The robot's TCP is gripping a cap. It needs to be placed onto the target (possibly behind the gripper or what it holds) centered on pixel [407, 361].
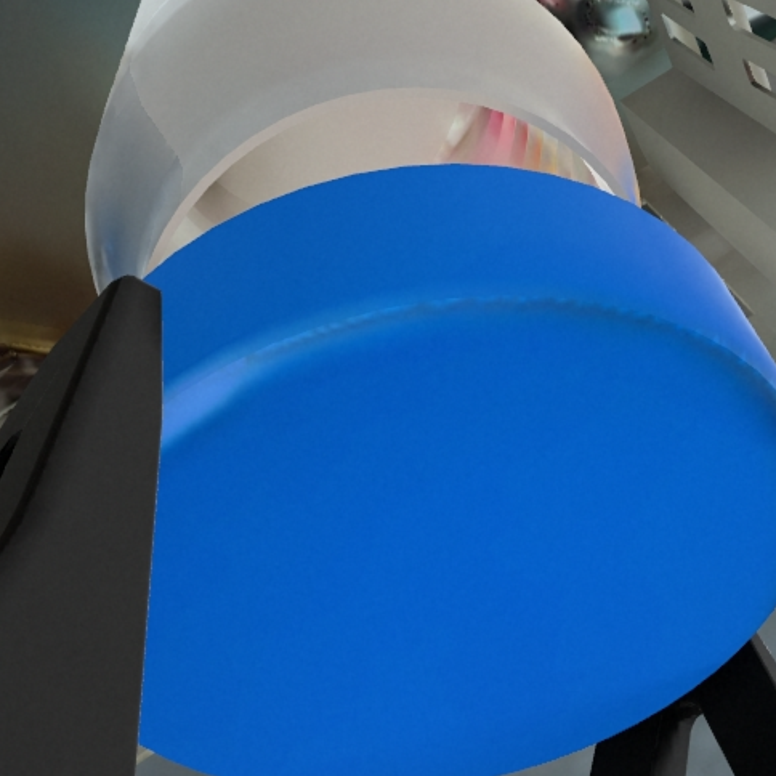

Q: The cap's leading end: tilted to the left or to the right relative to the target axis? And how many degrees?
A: Right, 3°

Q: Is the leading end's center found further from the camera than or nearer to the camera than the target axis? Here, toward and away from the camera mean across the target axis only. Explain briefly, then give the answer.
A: Leading end at (420, 482), target at (407, 361)
Gap along the axis ≈ 28.5 mm
Pushed straight on, it lands at (386, 362)
Its miss has a component of 5.3 px nearer to the camera
Scale that way ≈ 6.41 px/mm
Offset = 5.3 / 6.41 = 0.8 mm
Final answer: Nearer

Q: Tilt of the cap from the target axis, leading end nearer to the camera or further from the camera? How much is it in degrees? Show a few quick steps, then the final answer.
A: Leading end at (420, 482)
10 mm back along its center line: (434, 549)
If it were straight, that would be at (435, 537)
The difference has a component of 12.3 px further from the camera
At about 7.21 px/mm, that's 12.3 / 7.21 = 1.7 mm
Its rear end leans asin(1.7 / 10) = 10° that way, so its leading end points nearer to the camera
Final answer: Nearer, 10°

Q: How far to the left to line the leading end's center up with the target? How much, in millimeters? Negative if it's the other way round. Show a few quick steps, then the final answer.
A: Leading end at (420, 482), target at (407, 361)
Gap along the axis ≈ 28.5 mm
Pushed straight on, it lands at (386, 362)
Its miss has a component of 21.0 px to the left
Scale that way ≈ 7.32 px/mm
Offset = 21.0 / 7.32 = 2.9 mm
Final answer: -2.9

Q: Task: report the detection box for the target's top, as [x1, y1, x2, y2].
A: [133, 88, 659, 564]

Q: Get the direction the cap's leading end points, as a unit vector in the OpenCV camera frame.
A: [-0.17, -0.71, 0.68]

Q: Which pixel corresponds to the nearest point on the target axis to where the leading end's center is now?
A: (445, 481)
